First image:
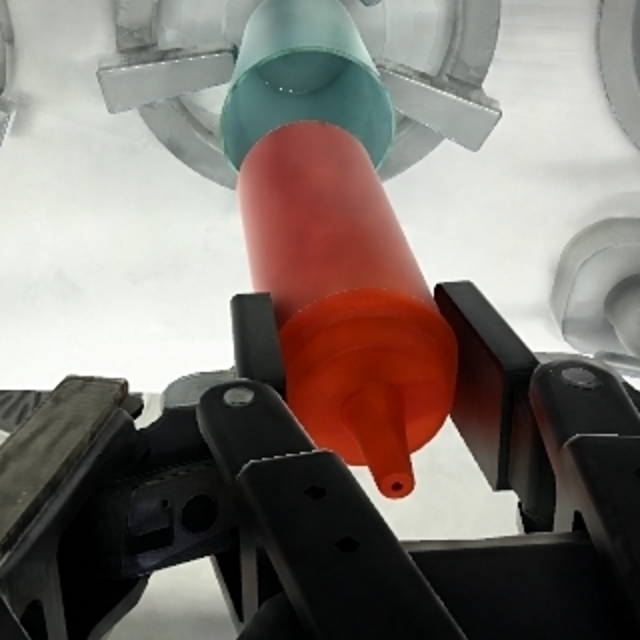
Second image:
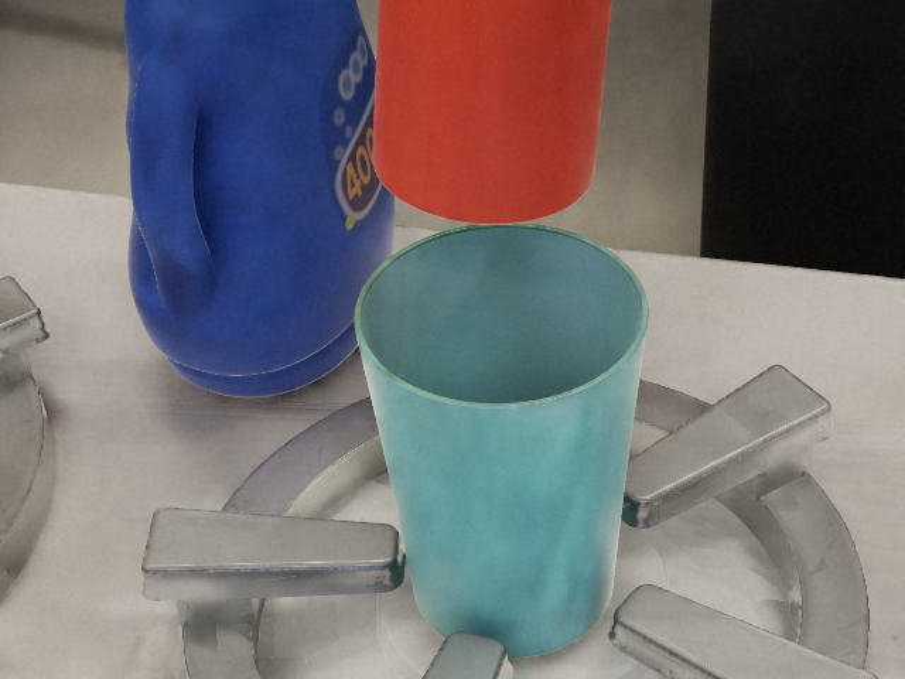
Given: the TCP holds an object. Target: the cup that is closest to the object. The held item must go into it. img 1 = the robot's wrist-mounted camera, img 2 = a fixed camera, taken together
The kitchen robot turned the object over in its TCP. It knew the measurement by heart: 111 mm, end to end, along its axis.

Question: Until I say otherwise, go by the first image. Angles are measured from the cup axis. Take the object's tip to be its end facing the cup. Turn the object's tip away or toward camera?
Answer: toward
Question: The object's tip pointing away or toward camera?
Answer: away
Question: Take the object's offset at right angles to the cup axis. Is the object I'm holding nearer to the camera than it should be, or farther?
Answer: It's farther than it should be.
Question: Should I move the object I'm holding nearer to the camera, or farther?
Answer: I should move it nearer.
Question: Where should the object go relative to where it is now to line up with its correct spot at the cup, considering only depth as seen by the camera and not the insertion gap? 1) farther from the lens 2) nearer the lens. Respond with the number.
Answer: 2
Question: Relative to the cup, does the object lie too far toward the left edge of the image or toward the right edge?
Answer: It lies too far toward the left edge.
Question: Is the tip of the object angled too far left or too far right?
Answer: Too far left
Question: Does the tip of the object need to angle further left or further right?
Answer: Further right
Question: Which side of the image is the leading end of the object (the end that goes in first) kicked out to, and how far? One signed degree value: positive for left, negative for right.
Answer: 5.0°
